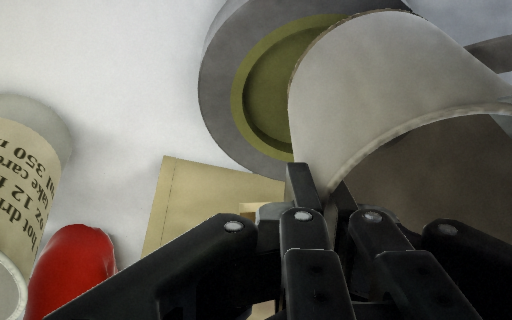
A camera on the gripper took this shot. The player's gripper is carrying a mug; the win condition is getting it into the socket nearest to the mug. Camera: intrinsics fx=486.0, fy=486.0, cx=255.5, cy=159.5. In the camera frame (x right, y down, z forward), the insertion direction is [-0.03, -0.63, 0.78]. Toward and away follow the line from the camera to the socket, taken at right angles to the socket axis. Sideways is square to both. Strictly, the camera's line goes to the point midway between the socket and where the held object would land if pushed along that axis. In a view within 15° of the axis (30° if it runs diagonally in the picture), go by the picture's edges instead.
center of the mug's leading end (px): x=367, y=89
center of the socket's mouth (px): x=315, y=96
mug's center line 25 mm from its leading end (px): x=380, y=112
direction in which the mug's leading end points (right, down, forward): [-0.05, -0.55, 0.83]
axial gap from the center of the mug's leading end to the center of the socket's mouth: 27.1 mm
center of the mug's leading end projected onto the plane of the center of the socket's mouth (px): x=357, y=63
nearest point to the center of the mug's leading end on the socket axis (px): x=322, y=123
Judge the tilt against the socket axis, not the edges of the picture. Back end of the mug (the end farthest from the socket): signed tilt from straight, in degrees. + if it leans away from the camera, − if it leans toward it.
-4°
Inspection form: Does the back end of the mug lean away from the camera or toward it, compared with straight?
The back end leans 4° toward the camera.
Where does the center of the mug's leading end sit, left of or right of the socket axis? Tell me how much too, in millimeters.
26.7 mm right
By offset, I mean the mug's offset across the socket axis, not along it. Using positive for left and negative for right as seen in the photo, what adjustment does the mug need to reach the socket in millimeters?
+26.7 mm
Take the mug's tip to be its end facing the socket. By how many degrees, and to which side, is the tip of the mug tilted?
3° to the left
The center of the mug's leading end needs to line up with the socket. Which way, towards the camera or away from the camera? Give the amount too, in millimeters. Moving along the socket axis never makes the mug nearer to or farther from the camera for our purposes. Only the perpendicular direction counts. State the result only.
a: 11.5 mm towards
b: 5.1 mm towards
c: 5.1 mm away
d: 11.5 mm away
d
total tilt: 5°
